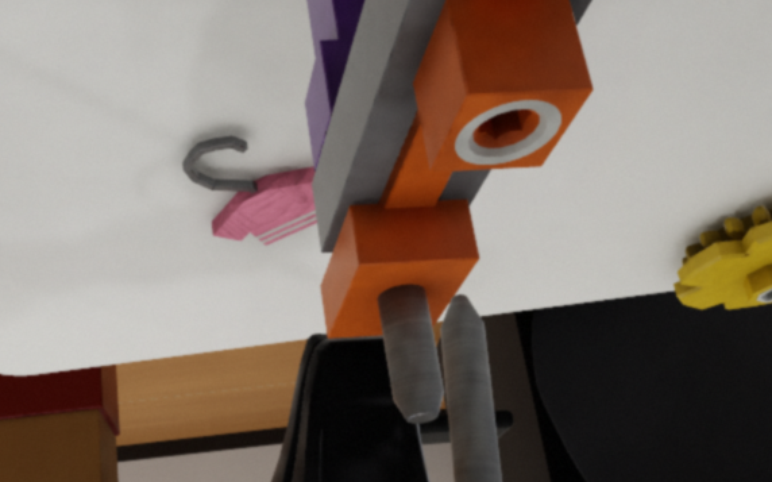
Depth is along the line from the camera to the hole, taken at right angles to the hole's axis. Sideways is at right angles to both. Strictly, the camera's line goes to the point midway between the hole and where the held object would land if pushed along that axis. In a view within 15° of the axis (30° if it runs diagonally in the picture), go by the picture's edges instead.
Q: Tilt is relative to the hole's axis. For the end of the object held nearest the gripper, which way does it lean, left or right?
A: left
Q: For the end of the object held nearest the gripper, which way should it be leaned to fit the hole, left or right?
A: right
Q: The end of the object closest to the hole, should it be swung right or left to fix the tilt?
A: It should be swung left.
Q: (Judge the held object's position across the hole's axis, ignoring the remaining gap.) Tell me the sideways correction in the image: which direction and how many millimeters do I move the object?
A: Right, 11.0 mm
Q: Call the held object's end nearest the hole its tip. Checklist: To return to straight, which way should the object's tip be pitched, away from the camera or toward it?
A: The tip should be pitched 5° toward the camera.
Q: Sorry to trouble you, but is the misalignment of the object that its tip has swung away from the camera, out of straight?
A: Yes
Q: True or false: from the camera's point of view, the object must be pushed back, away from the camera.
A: False
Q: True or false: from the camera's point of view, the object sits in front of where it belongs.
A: False
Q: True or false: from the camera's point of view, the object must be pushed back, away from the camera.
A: False
